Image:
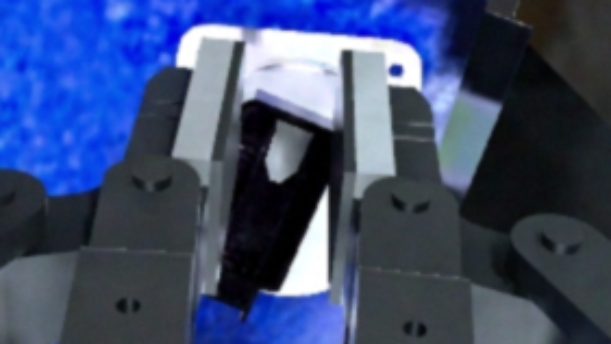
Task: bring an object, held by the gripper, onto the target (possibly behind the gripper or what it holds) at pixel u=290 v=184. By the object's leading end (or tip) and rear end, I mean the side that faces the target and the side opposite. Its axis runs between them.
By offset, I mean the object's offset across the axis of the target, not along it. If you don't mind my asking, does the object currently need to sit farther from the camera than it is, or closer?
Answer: farther

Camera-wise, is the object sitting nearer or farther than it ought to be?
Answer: nearer

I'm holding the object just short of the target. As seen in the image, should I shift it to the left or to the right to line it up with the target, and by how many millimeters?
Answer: To the right, 5.3 mm

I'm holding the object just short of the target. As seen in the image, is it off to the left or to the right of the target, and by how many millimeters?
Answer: To the left, 5.3 mm

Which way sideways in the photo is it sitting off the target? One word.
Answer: left
